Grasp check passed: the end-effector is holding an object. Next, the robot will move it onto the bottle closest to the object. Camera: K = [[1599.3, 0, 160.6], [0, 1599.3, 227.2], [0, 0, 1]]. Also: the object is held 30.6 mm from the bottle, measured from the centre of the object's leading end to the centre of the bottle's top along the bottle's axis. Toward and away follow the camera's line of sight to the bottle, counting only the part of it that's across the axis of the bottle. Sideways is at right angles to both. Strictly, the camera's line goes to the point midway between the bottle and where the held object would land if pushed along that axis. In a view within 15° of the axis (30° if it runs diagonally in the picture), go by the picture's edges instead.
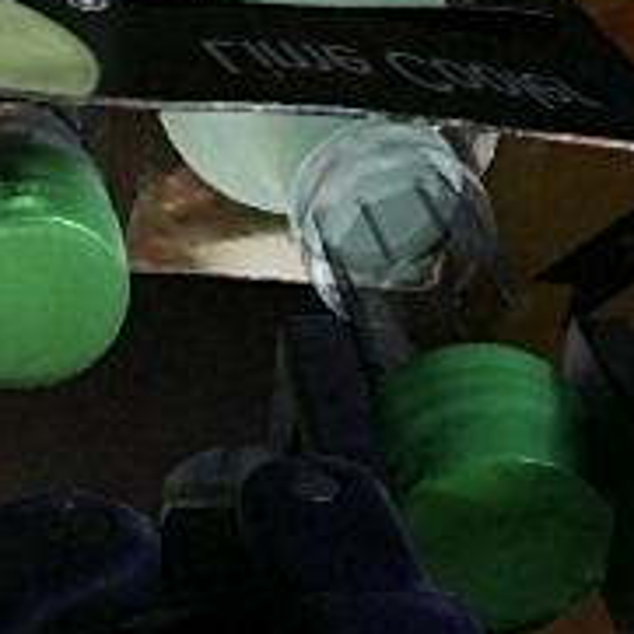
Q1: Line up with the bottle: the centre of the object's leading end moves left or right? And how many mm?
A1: right, 4.2 mm
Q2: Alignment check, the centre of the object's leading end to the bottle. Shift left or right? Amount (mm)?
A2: right, 4.2 mm
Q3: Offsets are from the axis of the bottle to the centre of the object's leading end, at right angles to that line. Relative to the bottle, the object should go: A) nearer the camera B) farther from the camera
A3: B
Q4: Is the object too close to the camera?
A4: Yes.
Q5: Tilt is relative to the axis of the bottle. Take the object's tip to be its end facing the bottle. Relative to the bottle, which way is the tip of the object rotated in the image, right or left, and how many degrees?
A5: Right, 9 degrees
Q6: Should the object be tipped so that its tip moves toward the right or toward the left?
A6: Its tip should move toward the left.
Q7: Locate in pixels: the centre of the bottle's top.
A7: (436, 308)
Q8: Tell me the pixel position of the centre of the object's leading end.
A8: (461, 435)
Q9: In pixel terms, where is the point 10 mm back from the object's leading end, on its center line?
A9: (478, 502)
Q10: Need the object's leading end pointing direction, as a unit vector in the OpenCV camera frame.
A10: [-0.01, -0.55, 0.83]
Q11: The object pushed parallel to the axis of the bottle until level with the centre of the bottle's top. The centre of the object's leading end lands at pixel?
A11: (381, 278)
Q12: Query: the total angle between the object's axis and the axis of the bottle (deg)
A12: 9°
